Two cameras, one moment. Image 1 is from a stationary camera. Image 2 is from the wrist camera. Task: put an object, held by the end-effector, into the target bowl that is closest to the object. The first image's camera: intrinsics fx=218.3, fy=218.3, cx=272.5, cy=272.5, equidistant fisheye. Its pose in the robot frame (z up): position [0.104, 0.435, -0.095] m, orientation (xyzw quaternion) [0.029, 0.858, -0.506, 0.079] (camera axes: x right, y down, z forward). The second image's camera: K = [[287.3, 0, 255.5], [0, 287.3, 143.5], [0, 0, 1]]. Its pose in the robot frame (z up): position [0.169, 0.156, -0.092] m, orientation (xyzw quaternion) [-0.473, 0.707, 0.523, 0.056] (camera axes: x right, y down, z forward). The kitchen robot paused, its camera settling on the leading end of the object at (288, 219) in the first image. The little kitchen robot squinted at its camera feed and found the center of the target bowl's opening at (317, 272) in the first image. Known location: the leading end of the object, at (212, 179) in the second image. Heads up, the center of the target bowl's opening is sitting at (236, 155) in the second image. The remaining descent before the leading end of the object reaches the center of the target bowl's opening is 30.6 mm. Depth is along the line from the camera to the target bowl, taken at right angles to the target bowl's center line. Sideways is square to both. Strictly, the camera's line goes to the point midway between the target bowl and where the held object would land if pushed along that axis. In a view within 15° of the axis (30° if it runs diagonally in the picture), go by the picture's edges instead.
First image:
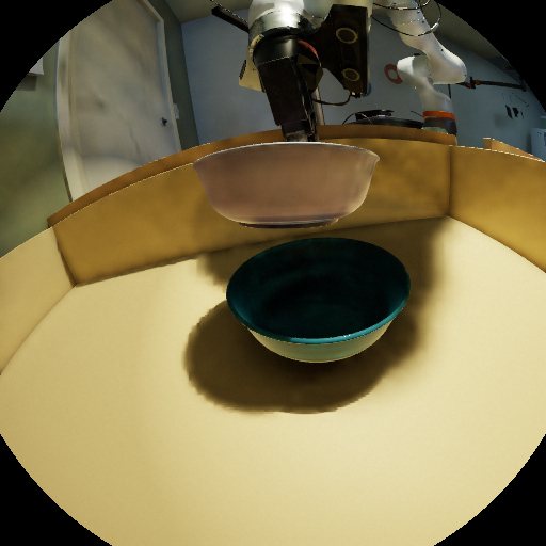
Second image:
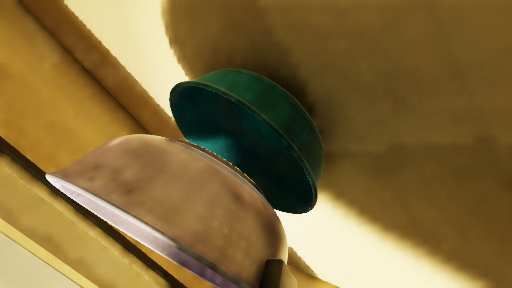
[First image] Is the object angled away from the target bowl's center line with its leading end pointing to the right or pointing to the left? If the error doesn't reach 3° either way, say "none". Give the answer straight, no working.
Left
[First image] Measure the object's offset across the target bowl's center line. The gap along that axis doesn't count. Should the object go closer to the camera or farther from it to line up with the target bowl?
Closer
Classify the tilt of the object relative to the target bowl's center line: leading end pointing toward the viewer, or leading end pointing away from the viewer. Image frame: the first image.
Toward
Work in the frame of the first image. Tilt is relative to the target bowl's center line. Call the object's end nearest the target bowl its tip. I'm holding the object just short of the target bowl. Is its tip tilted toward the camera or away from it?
Toward the camera.
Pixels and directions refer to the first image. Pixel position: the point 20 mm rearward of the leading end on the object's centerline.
(287, 189)
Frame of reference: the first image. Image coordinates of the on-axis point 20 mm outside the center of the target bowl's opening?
(315, 243)
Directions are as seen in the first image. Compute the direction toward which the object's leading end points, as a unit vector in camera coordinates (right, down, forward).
[0.06, 0.92, 0.40]
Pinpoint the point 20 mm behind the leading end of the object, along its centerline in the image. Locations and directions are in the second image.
(191, 212)
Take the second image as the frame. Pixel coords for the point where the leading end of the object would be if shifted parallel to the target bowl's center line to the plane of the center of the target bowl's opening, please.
(246, 140)
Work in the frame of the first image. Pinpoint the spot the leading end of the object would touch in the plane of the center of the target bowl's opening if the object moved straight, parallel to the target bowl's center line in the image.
(294, 259)
